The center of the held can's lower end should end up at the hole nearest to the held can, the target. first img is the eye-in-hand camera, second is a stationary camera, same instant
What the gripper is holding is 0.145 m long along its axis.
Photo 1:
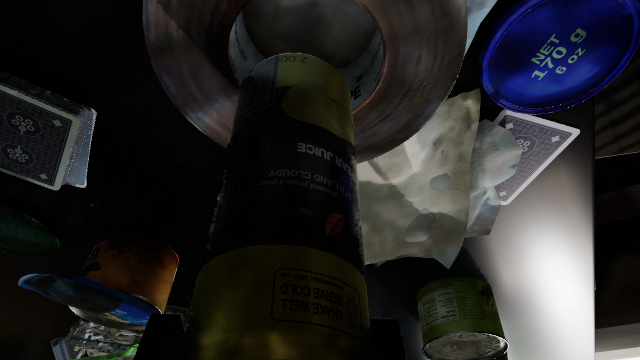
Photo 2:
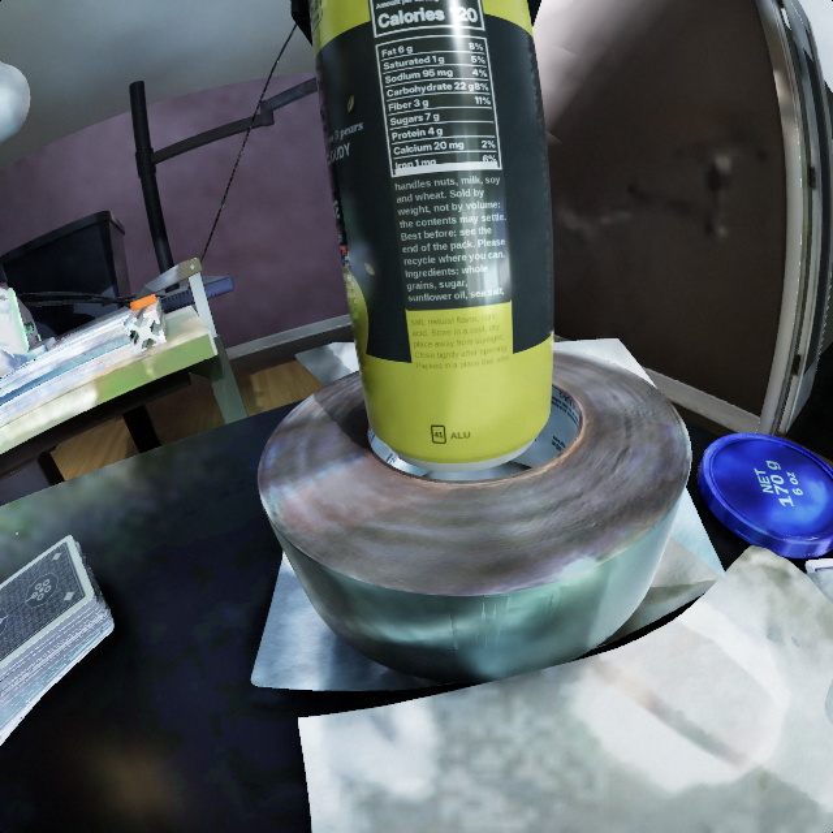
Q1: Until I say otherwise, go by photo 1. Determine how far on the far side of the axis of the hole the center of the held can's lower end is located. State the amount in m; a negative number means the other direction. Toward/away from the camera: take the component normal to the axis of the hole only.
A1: +0.0166
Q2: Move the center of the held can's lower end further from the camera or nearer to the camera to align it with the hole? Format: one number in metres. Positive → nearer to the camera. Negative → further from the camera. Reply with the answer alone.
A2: +0.0166
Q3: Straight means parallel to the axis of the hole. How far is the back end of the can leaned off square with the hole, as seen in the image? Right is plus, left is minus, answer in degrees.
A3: 2°
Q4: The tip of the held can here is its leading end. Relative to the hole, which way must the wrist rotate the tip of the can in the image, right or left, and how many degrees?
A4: Right, 2 degrees
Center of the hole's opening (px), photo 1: [305, 61]
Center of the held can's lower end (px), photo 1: [296, 94]
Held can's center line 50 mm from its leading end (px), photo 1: [291, 164]
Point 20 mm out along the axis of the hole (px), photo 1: [303, 84]
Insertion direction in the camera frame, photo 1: [0.03, -0.73, 0.68]
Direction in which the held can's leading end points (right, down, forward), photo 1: [0.00, -0.74, 0.68]
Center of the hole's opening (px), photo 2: [472, 414]
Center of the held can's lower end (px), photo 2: [460, 426]
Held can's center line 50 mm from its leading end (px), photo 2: [448, 265]
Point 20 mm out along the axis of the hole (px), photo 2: [468, 362]
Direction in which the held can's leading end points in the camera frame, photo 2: [0.11, 0.87, 0.48]
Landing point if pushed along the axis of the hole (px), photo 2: [461, 440]
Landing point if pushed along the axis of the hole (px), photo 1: [296, 89]
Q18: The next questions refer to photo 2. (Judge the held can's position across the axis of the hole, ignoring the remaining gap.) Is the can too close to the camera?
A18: Yes.
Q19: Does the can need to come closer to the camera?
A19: No.
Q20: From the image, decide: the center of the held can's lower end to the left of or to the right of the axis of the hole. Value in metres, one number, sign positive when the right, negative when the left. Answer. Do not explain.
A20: -0.0044
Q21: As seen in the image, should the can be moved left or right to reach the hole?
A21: Right
